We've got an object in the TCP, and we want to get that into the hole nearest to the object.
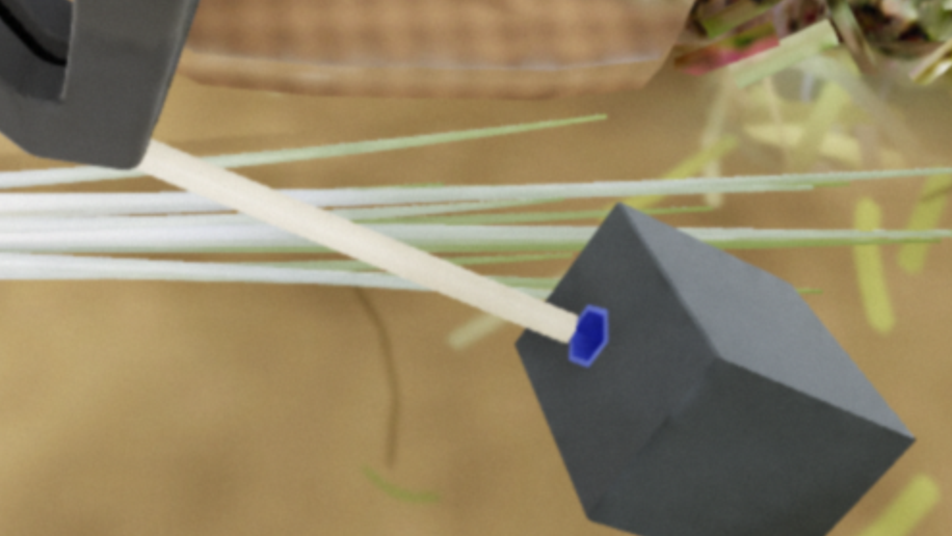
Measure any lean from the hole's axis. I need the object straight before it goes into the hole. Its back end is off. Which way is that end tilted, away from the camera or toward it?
Away from the camera.
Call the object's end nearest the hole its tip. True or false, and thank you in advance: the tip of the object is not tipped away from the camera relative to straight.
True
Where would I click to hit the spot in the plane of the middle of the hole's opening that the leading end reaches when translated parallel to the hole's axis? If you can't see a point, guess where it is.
[587, 336]
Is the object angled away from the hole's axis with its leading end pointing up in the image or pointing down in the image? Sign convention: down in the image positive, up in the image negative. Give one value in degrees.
0
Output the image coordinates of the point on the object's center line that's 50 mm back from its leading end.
[241, 194]
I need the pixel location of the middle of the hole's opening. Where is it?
[588, 335]
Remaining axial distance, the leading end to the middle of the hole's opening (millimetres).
3.5 mm
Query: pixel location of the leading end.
[569, 328]
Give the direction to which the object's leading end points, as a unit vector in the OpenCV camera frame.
[0.88, 0.37, 0.30]
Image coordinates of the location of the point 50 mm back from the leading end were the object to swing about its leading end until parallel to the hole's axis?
[251, 201]
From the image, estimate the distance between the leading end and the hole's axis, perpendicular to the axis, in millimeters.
0.1 mm
